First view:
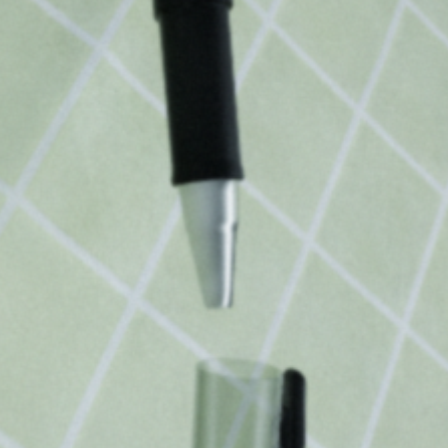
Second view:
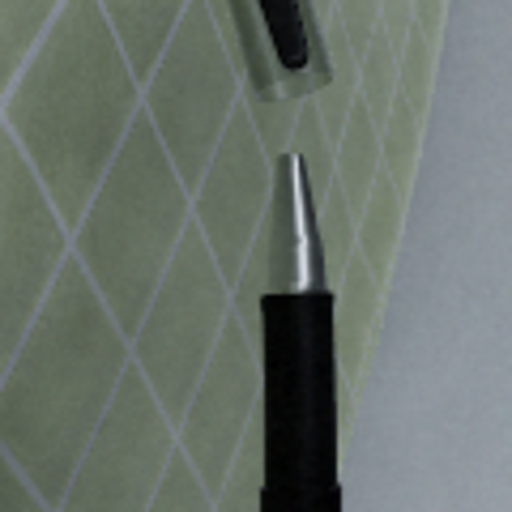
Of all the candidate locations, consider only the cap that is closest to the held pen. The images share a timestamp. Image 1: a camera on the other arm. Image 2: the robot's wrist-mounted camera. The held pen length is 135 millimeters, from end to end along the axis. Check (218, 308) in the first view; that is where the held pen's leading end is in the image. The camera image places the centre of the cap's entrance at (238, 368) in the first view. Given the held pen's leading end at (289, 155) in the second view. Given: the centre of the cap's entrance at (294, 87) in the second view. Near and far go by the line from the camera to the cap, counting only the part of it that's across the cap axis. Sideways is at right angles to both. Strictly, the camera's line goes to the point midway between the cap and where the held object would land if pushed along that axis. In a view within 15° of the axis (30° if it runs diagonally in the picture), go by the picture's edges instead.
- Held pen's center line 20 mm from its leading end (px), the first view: (204, 146)
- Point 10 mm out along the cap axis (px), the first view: (243, 286)
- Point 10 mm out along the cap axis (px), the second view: (318, 173)
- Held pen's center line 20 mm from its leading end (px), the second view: (298, 335)
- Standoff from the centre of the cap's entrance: 6.9 mm
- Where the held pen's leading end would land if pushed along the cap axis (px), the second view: (273, 97)
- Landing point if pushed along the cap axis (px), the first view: (215, 363)

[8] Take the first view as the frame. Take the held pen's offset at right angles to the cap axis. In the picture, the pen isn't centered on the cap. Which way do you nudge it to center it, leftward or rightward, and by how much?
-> Rightward, 2.7 mm

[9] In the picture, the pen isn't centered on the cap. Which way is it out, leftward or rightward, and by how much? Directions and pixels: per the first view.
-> Leftward, 2.7 mm

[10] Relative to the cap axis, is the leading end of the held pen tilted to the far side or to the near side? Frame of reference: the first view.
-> Near side

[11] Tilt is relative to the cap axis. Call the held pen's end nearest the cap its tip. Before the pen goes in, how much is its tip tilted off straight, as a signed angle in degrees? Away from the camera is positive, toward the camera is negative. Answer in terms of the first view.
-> -8°

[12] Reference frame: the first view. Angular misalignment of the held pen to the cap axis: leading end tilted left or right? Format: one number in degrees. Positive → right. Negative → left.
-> 8

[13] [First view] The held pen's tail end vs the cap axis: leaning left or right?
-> Left

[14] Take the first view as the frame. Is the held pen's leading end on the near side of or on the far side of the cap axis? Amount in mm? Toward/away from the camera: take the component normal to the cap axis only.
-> 1.5 mm to the far side
